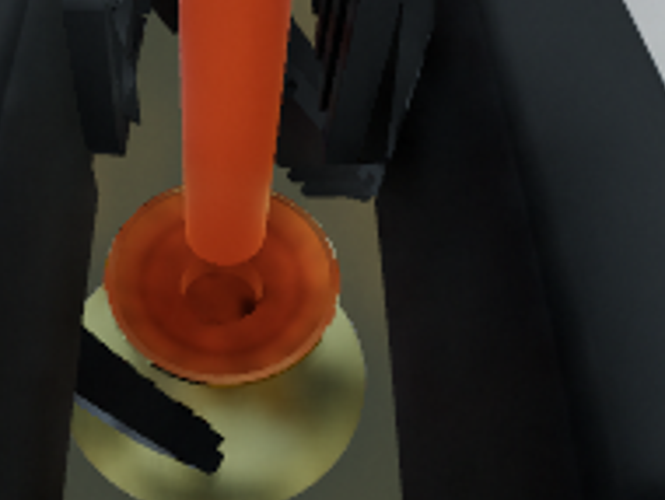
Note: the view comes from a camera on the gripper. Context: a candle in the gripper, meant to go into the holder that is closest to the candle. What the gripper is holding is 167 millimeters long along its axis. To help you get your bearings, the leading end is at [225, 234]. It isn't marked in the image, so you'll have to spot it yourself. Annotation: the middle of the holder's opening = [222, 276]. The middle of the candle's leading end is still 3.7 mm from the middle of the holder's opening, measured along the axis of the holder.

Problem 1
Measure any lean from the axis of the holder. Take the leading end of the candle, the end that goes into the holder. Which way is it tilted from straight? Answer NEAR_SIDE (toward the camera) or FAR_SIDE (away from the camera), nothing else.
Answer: NEAR_SIDE
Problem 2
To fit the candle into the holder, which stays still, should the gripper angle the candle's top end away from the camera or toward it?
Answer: Angle the top end 3 degrees toward the camera.
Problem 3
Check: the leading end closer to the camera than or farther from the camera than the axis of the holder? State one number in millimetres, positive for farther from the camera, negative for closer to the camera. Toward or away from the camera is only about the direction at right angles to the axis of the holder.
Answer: 5.7
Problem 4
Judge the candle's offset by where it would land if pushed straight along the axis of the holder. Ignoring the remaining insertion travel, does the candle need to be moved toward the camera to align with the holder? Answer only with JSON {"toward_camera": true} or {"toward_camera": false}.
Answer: {"toward_camera": true}
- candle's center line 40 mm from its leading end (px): [231, 75]
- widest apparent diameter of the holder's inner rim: 208 px
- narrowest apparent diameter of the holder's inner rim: 181 px
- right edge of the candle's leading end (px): [264, 236]
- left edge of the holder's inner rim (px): [119, 265]
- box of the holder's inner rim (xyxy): [118, 189, 326, 371]
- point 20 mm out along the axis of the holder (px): [227, 225]
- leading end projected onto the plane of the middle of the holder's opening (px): [224, 243]
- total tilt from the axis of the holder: 4°
